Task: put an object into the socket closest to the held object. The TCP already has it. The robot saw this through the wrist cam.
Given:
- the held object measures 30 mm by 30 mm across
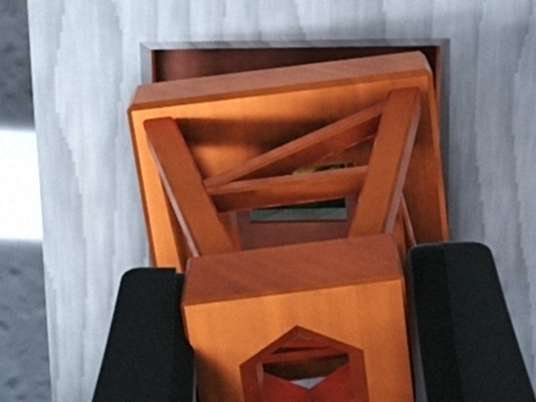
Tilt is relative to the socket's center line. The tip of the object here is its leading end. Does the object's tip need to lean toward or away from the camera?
It needs to lean away from the camera.
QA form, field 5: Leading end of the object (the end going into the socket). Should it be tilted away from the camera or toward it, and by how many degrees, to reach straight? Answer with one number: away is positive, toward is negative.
3.4°
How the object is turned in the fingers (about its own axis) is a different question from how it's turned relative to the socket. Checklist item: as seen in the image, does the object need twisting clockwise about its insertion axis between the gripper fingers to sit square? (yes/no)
Yes
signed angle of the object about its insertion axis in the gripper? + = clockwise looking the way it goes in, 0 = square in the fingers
-6.7°
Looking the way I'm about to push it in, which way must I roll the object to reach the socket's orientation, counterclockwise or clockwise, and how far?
Clockwise, 6.1°.
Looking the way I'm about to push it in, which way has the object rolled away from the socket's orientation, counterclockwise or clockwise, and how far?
Counterclockwise, 6.1°.
